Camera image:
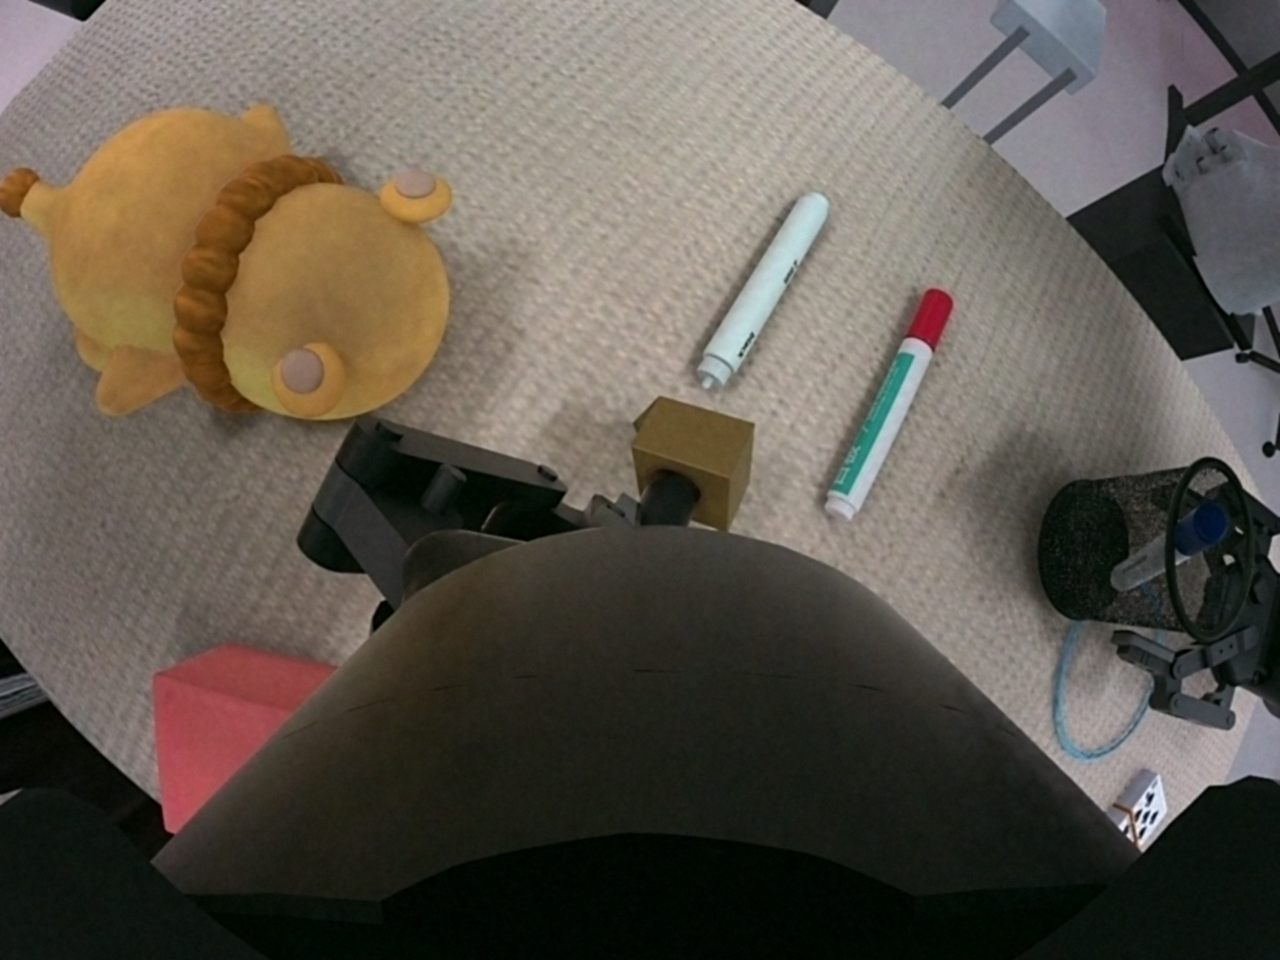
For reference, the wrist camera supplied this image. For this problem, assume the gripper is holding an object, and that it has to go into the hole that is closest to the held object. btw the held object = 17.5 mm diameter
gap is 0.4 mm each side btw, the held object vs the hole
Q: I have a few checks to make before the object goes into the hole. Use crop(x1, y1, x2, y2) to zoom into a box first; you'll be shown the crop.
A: crop(620, 420, 750, 550)
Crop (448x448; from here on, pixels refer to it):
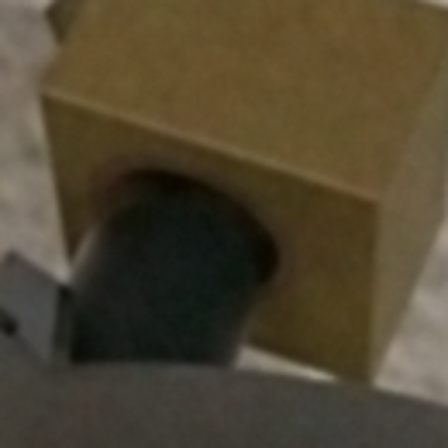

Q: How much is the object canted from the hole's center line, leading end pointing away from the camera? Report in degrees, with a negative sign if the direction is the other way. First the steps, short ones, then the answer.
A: If it were straight, the object would be seen about 62° from end-on
It's seen about 35° from end-on
Its back end leans 62 - 35 = 27° towards the camera, so its leading end points away from the camera
So: 27

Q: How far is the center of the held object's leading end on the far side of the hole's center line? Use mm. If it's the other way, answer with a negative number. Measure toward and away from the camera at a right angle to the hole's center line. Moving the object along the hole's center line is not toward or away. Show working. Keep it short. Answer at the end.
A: Leading end at (170, 272), hole at (191, 229)
Gap along the axis ≈ 5.0 mm
Pushed straight in, it lands at (191, 231)
Its miss has a component of 1.3 px away from the camera
Scale that way ≈ 5.11 px/mm
Offset = 1.3 / 5.11 = 0.3 mm
So: 0.3
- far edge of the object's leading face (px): (139, 338)
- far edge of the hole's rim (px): (170, 270)
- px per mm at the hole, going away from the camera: 5.1
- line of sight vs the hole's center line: 60°
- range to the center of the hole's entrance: 20.1 cm
